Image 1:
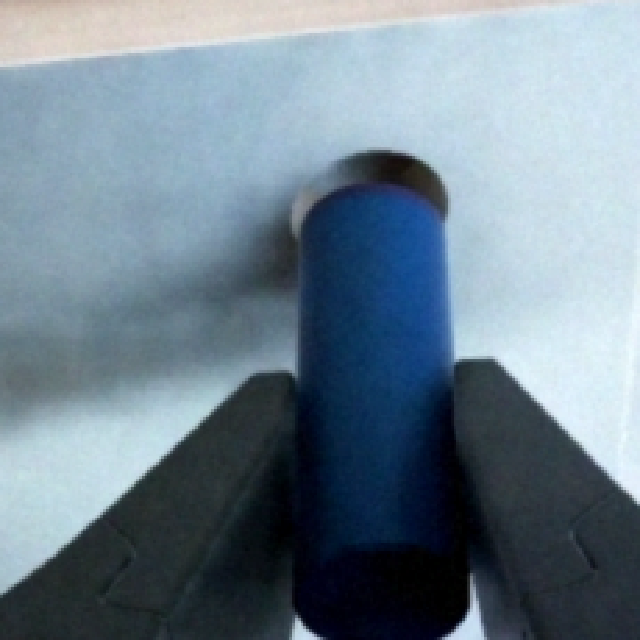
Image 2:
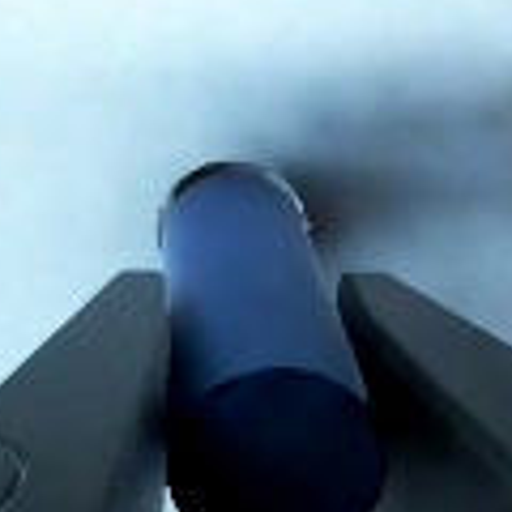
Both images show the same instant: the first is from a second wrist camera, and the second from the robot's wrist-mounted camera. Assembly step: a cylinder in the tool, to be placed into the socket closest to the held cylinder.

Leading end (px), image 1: (372,236)
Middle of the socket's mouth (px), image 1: (370,214)
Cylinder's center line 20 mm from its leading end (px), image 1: (375,369)
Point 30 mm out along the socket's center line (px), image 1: (418,410)
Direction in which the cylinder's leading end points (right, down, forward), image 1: [0.05, -0.65, 0.75]
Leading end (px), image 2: (233,240)
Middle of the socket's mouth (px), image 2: (232,234)
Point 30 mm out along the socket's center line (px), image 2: (205,345)
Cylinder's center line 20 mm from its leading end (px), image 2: (246,311)
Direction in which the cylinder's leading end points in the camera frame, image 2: [-0.02, -0.31, 0.95]
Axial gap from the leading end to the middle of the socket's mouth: 3.1 mm
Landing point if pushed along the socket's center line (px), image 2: (235,231)
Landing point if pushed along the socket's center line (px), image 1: (367,217)
